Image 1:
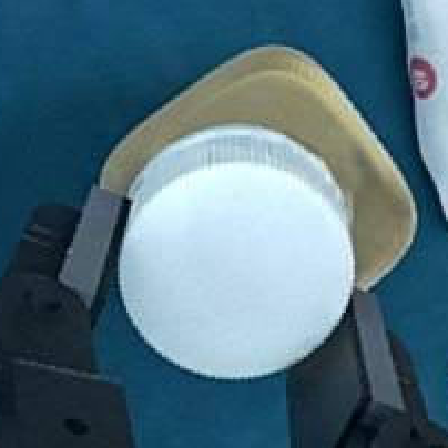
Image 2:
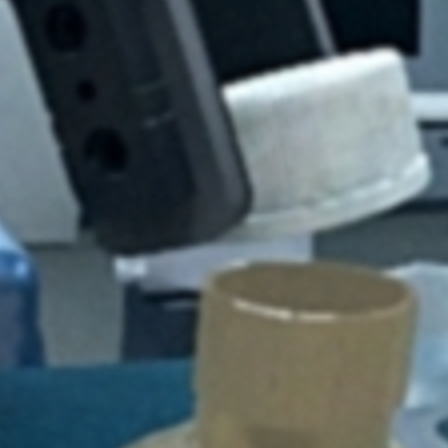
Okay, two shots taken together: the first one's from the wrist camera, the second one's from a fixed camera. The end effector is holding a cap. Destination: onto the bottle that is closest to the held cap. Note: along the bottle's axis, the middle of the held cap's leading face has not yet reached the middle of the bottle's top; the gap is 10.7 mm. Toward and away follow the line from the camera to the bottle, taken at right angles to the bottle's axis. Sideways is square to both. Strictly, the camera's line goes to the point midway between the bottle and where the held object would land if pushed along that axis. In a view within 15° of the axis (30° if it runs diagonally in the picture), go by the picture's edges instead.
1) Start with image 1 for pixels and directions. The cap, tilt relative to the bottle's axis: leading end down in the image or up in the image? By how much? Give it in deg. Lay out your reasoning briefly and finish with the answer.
Leading end at [234, 232]
10 mm back along its center line: [235, 255]
If it were straight, that would be at [234, 238]
The difference has a component of 16.8 px down in the image
At about 6.26 px/mm, that's 16.8 / 6.26 = 2.7 mm
Its rear end leans asin(2.7 / 10) = 16° that way, so its leading end points up in the image
Answer: Up, 16°
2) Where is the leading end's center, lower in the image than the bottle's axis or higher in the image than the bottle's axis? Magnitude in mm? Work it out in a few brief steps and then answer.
Leading end at [234, 232], bottle at [264, 219]
Gap along the axis ≈ 10.7 mm
Pushed straight on, it lands at [234, 227]
Its miss has a component of 7.7 px down in the image
Scale that way ≈ 5.61 px/mm
Offset = 7.7 / 5.61 = 1.4 mm
Answer: Lower, 1.4 mm
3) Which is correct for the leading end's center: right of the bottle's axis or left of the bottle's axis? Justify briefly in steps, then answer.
Leading end at [234, 232], bottle at [264, 219]
Gap along the axis ≈ 10.7 mm
Pushed straight on, it lands at [234, 227]
Its miss has a component of 30.1 px left
Scale that way ≈ 5.61 px/mm
Offset = 30.1 / 5.61 = 5.4 mm
Answer: Left
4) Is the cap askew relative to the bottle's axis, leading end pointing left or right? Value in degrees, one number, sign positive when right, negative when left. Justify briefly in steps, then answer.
Leading end at [234, 232]
10 mm back along its center line: [235, 255]
If it were straight, that would be at [234, 238]
The difference has a component of 1.2 px right
At about 6.28 px/mm, that's 1.2 / 6.28 = 0.2 mm
Its rear end leans asin(0.2 / 10) = 1° that way, so its leading end points left
Answer: -1
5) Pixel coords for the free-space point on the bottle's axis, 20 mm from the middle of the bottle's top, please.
[268, 229]
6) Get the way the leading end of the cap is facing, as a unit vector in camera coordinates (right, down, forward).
[-0.06, -0.28, 0.96]
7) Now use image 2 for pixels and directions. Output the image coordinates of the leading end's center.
[306, 204]
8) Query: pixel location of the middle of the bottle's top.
[310, 286]
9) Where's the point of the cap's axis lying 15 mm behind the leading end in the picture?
[284, 104]
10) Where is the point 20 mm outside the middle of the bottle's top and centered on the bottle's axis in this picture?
[320, 145]
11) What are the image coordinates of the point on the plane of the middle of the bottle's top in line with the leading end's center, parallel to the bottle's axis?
[300, 276]
